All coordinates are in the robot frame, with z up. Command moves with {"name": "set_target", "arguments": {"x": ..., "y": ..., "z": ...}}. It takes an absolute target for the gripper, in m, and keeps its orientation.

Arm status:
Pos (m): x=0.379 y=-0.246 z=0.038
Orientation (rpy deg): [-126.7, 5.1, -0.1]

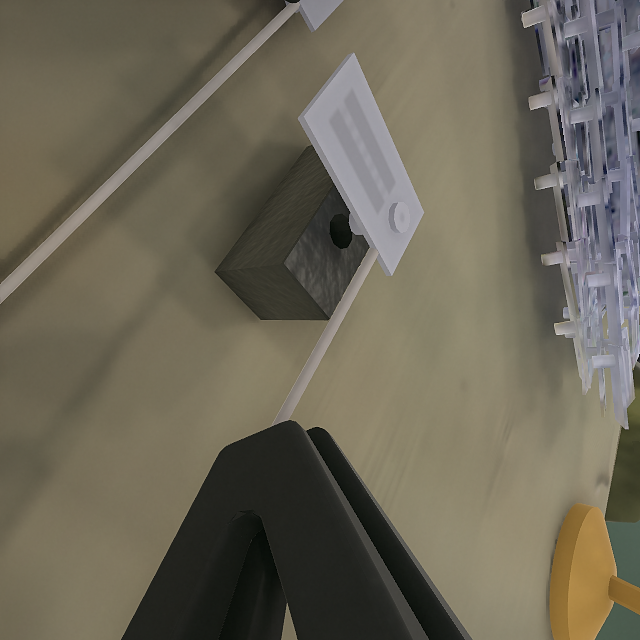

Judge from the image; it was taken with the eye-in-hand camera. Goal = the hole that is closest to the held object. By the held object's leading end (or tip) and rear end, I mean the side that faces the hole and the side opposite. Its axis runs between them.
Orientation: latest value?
[-126.7, 5.1, -0.1]
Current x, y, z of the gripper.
x=0.379 y=-0.246 z=0.038
